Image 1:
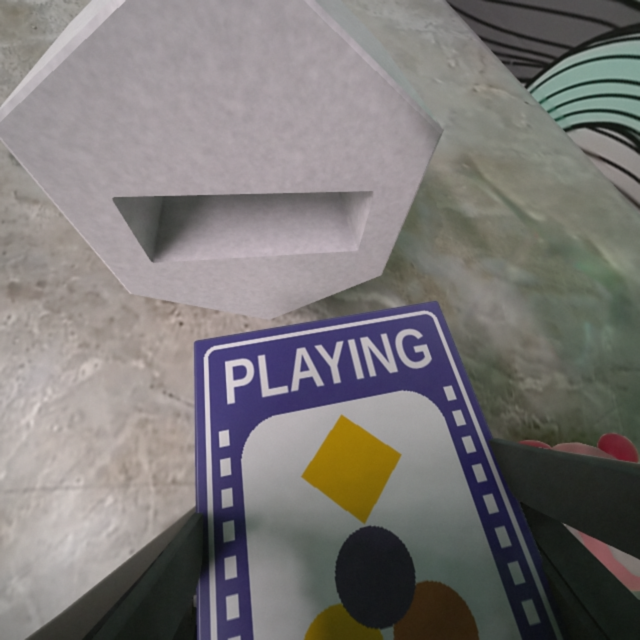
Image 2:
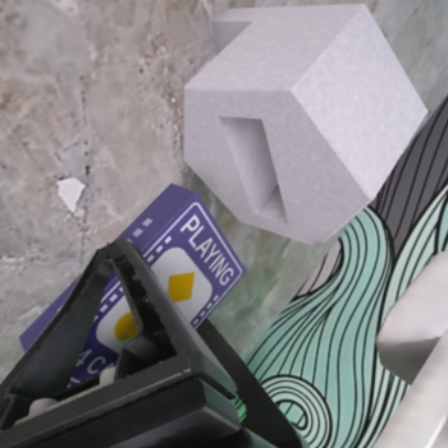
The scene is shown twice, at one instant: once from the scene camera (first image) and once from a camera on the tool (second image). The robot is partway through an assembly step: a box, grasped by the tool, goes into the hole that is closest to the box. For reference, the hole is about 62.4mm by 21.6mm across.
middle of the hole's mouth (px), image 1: [257, 228]
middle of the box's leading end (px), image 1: [319, 333]
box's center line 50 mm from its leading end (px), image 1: [366, 559]
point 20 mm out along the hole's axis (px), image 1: [261, 287]
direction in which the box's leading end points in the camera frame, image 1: [-0.19, -0.90, 0.39]
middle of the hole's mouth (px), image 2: [257, 176]
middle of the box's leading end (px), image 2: [212, 230]
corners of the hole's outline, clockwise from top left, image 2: [218, 115], [262, 119], [288, 225], [253, 214]
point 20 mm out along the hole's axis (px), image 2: [232, 206]
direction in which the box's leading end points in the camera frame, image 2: [0.66, -0.72, 0.22]
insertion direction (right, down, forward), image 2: [0.60, -0.73, 0.31]
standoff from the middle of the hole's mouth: 27.5 mm
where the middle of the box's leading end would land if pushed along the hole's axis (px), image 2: [243, 192]
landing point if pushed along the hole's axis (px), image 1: [306, 257]
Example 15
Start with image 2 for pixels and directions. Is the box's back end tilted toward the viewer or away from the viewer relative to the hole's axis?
away
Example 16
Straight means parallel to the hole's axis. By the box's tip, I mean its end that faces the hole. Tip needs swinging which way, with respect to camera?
Away from the camera.
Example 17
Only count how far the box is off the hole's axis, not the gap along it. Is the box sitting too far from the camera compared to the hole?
Yes
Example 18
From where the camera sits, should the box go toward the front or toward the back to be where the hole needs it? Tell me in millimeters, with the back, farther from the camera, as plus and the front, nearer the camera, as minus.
-19.0 mm
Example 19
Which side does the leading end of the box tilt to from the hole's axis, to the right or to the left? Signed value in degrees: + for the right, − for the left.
3
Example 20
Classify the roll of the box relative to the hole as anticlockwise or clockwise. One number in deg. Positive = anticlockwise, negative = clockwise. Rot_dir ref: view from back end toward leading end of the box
5
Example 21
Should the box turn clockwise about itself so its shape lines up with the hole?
yes
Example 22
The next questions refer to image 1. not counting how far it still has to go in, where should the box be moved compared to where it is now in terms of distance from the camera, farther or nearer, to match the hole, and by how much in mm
nearer, 13.6 mm
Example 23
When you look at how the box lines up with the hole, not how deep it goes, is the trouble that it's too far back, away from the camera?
Yes
